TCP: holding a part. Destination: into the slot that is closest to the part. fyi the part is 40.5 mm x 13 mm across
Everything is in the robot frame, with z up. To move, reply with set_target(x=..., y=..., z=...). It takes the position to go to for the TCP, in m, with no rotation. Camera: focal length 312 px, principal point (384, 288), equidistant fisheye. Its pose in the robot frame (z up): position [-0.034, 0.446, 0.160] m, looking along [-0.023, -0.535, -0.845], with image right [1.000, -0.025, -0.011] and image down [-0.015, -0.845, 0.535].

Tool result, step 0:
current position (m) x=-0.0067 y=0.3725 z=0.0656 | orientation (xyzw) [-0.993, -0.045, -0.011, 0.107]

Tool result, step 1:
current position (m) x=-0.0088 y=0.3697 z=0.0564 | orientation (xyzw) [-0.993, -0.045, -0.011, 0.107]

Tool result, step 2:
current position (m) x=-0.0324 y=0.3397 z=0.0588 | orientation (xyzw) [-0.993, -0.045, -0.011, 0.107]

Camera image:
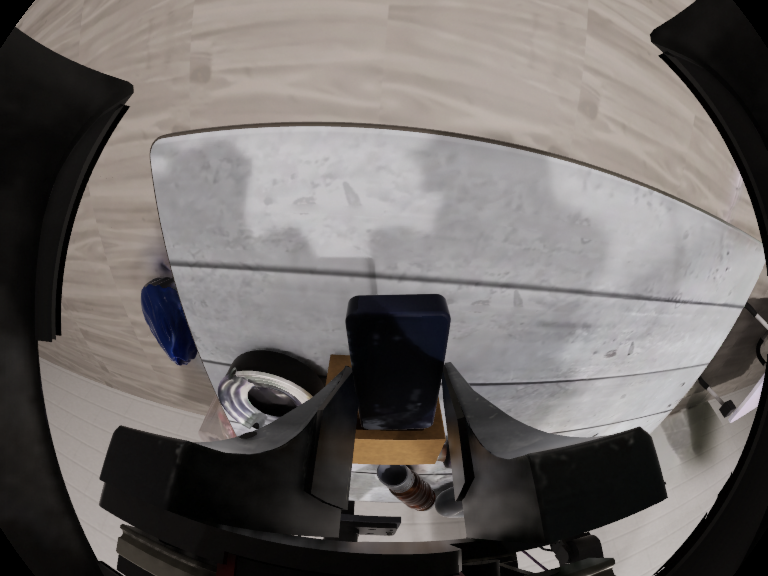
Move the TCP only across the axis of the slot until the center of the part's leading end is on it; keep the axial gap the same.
set_target(x=-0.0366, y=0.3401, z=0.0562)

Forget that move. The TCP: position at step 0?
x=-0.0067 y=0.3725 z=0.0656
